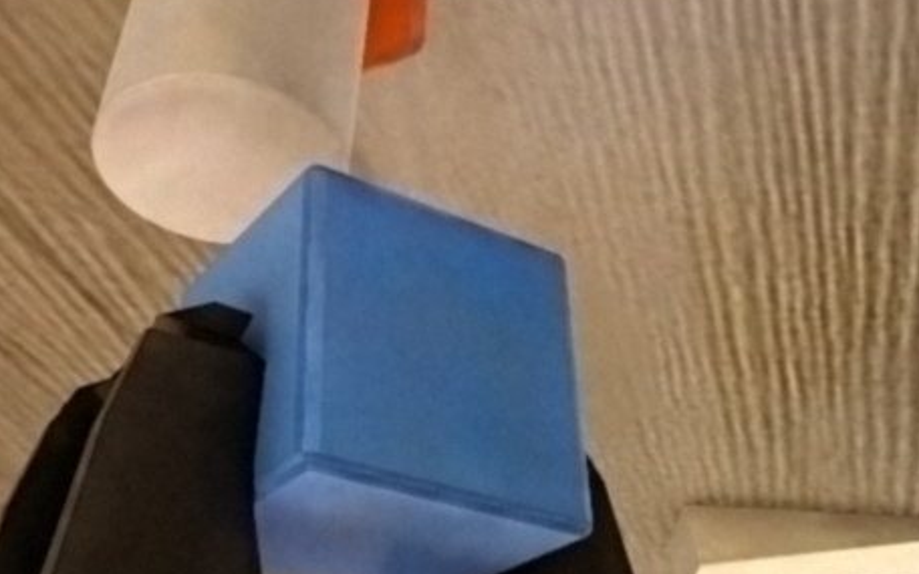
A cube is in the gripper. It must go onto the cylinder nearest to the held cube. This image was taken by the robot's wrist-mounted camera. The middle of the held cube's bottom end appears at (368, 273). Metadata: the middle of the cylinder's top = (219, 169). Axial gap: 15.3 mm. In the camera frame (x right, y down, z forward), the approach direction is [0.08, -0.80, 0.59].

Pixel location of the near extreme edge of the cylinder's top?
(224, 78)
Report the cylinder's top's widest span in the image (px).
259 px
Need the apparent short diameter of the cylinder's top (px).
164 px
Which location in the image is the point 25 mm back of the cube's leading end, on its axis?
(368, 508)
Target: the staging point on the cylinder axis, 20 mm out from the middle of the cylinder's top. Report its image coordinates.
(190, 317)
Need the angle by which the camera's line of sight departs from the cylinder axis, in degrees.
50°
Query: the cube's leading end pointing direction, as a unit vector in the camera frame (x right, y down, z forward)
[0.01, -0.85, 0.53]
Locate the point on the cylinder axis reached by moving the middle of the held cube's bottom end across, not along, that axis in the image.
(197, 280)
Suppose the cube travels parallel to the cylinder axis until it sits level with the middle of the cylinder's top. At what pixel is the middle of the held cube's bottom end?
(378, 159)
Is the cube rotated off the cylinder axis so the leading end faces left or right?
Left
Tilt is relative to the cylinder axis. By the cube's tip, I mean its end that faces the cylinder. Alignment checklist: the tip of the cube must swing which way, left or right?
right
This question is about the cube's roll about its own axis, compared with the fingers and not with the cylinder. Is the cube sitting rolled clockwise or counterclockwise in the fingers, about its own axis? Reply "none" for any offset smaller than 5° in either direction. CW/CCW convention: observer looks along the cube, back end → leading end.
none
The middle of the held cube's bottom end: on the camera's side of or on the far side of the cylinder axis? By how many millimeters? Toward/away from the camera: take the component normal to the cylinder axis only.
Camera's side, 6 mm
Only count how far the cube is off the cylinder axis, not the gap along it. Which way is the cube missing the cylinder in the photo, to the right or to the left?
It's missing it to the right.
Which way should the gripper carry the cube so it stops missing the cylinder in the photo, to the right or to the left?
It should carry it to the left.
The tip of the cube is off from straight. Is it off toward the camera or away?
toward
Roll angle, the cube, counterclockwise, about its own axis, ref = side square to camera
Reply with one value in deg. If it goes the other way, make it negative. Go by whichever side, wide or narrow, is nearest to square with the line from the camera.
-33
